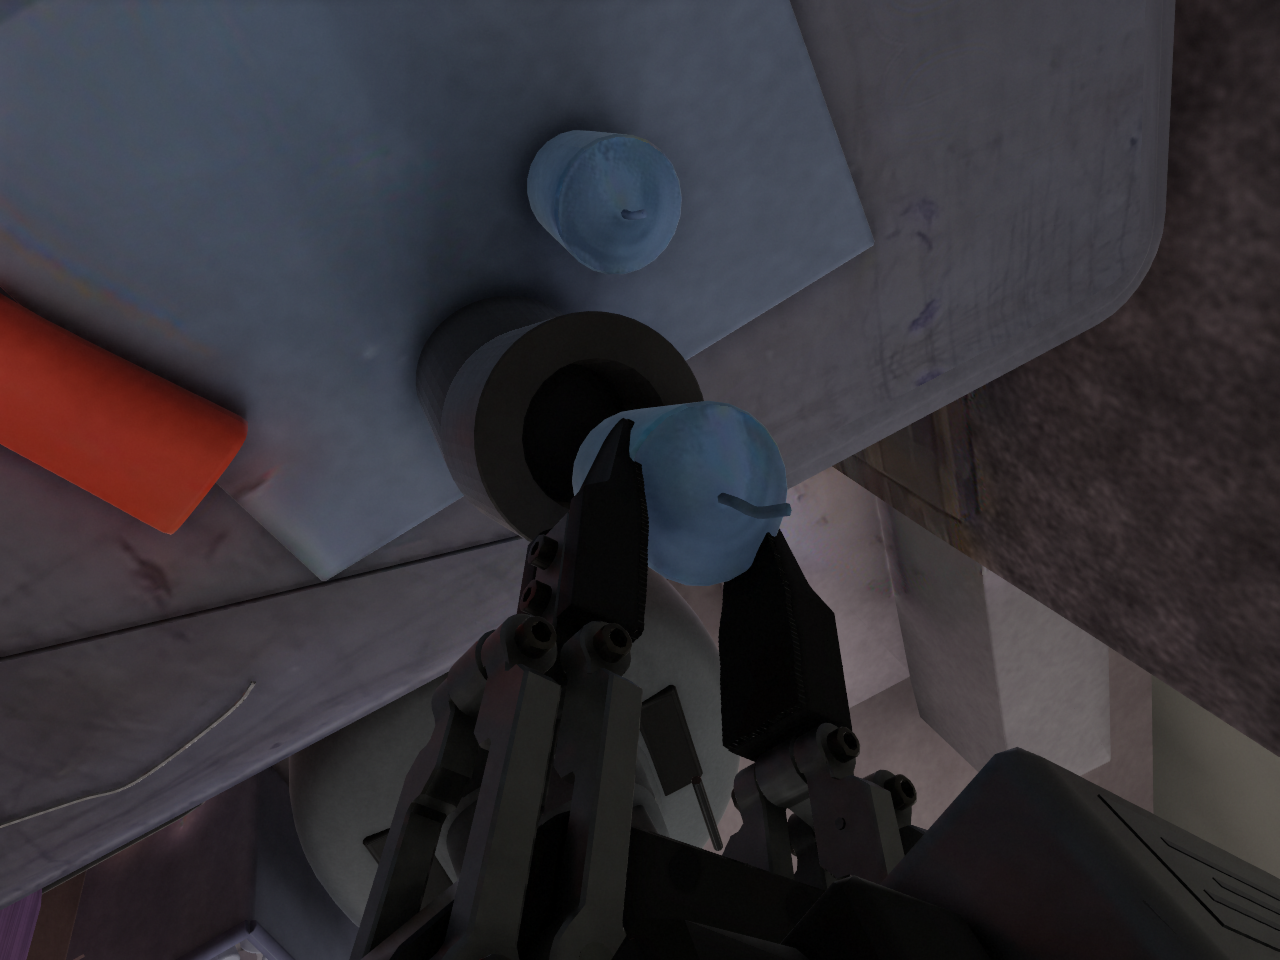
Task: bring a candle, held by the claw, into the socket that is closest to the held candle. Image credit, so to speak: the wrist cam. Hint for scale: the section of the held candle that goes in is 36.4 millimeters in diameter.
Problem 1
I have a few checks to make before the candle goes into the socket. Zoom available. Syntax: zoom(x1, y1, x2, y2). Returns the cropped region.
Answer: zoom(440, 290, 880, 730)
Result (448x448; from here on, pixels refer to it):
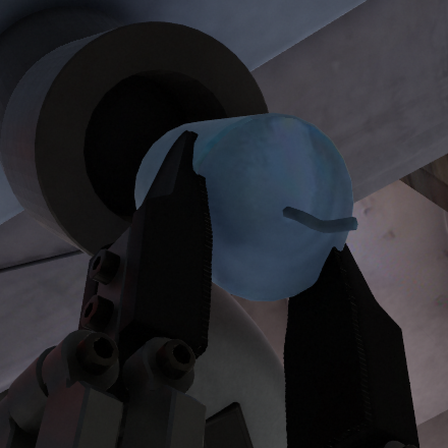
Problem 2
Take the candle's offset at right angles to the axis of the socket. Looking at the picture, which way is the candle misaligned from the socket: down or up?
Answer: Down
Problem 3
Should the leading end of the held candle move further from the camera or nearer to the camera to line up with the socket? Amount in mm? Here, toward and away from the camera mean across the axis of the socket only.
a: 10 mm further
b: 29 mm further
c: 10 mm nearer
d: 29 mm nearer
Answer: c
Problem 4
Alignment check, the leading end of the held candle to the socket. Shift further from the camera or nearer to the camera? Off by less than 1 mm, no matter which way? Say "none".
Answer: Nearer
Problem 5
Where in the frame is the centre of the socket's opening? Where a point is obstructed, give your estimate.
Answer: [161, 149]
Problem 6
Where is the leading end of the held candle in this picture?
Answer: [197, 190]
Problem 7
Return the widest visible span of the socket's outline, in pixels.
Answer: 160 px
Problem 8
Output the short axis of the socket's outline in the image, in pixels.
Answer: 149 px
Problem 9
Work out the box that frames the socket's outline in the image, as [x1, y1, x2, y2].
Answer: [83, 69, 234, 228]
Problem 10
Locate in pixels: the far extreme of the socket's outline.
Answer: [232, 162]
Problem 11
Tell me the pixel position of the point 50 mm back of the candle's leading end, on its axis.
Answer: [297, 213]
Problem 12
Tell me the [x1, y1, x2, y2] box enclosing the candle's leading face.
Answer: [132, 122, 258, 258]
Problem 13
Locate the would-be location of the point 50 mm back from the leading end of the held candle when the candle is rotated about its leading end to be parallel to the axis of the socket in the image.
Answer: [296, 213]
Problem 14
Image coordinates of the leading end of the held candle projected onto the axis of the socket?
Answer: [166, 150]
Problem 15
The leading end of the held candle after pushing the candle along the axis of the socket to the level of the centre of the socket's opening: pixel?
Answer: [191, 189]
